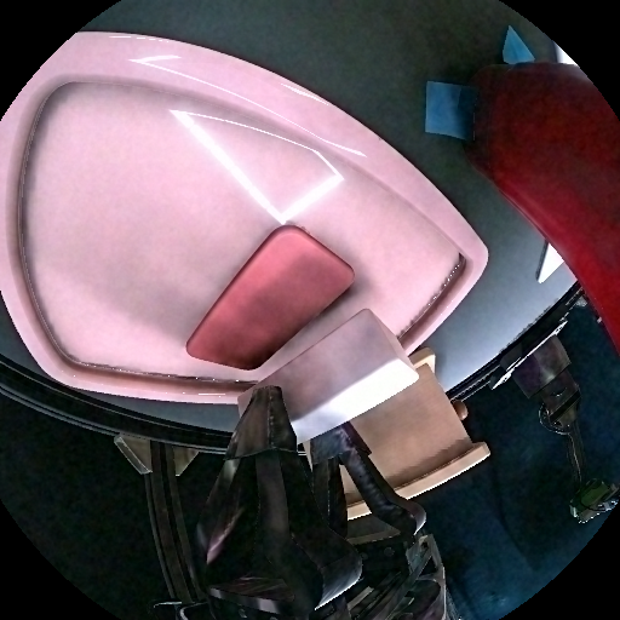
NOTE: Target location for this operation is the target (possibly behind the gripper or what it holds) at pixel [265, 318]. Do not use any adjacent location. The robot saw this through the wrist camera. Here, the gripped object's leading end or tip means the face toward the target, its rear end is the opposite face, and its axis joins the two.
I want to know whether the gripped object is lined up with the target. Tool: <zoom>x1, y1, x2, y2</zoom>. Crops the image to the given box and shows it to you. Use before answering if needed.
<zoom>120, 150, 440, 470</zoom>
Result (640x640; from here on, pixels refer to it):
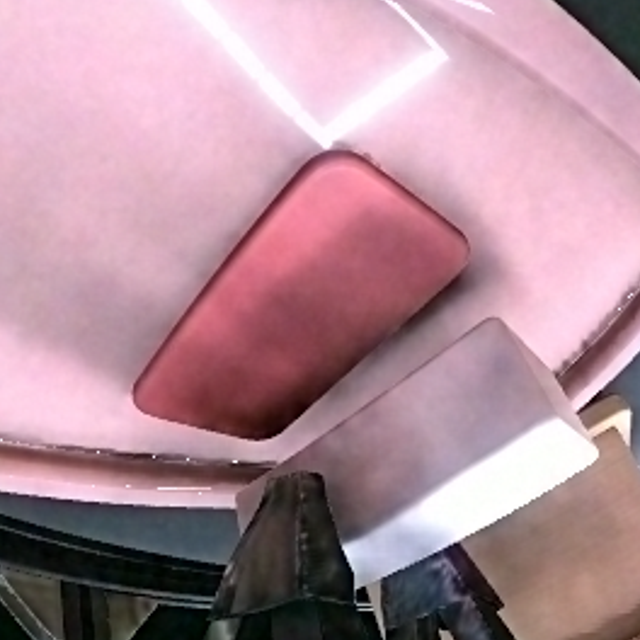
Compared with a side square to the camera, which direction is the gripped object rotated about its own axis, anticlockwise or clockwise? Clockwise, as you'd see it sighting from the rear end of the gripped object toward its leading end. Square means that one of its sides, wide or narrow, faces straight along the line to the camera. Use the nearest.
Anticlockwise
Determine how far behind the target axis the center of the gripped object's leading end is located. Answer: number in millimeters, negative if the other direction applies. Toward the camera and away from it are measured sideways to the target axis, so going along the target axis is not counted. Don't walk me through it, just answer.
20
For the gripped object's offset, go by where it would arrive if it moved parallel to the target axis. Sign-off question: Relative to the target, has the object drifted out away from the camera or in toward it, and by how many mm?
Out away from the camera, 20 mm
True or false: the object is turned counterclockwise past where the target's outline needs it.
False
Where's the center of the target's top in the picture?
[290, 337]
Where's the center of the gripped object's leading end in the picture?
[386, 432]
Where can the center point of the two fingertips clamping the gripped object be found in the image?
[347, 493]
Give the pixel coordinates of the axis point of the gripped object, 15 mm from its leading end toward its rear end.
[407, 492]
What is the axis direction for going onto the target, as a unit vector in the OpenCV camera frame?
[-0.30, -0.71, 0.64]
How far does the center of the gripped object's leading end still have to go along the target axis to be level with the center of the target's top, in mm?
17 mm
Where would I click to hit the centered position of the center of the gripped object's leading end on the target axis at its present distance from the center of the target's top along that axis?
[307, 404]
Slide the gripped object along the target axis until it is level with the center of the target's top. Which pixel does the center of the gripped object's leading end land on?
[364, 373]
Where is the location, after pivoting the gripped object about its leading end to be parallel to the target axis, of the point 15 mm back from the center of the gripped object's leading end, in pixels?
[408, 492]
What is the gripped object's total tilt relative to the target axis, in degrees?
1 degree
